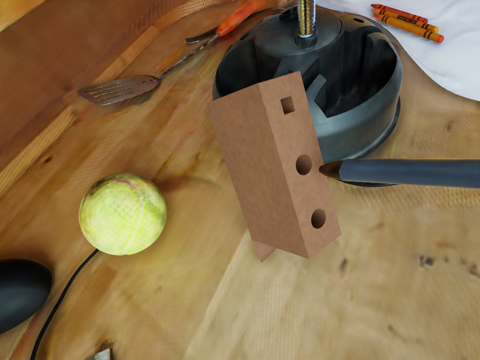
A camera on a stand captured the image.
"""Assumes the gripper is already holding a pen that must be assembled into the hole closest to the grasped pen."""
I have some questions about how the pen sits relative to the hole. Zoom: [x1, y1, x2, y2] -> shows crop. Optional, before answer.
[290, 100, 420, 230]
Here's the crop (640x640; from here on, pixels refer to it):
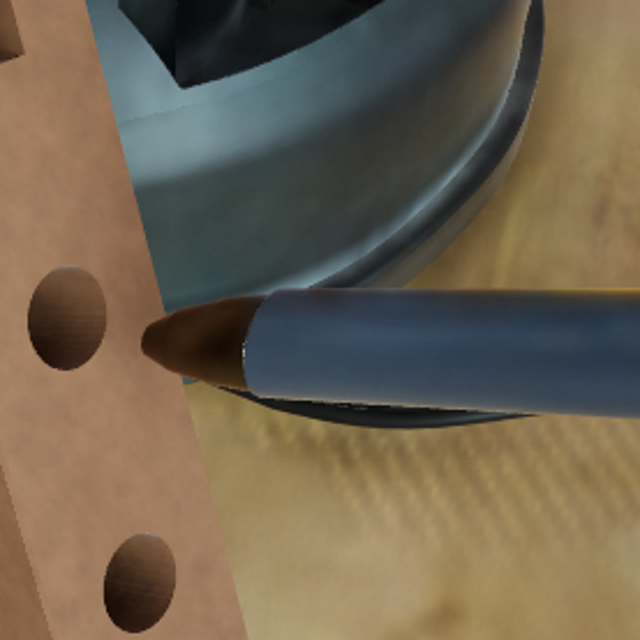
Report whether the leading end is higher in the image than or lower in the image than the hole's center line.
lower
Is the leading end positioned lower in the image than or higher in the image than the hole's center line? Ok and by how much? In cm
lower, 0.22 cm
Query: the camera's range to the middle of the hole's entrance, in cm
14.7 cm
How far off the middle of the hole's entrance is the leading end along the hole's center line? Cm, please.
0.89 cm
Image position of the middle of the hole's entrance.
(68, 318)
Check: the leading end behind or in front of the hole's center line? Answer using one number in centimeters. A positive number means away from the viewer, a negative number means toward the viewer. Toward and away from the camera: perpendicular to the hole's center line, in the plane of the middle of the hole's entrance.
0.13
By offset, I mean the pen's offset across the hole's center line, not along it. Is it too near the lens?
No
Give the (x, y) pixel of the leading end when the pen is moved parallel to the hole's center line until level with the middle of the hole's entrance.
(77, 340)
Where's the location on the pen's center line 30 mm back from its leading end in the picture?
(484, 351)
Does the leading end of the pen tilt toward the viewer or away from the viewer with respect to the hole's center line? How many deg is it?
toward, 9 degrees
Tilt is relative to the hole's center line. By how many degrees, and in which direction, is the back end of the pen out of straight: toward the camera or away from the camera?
9°, away from the camera
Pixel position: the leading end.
(148, 340)
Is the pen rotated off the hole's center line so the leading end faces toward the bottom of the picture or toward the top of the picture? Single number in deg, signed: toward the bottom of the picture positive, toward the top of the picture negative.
-1
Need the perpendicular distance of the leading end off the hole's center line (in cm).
0.26 cm
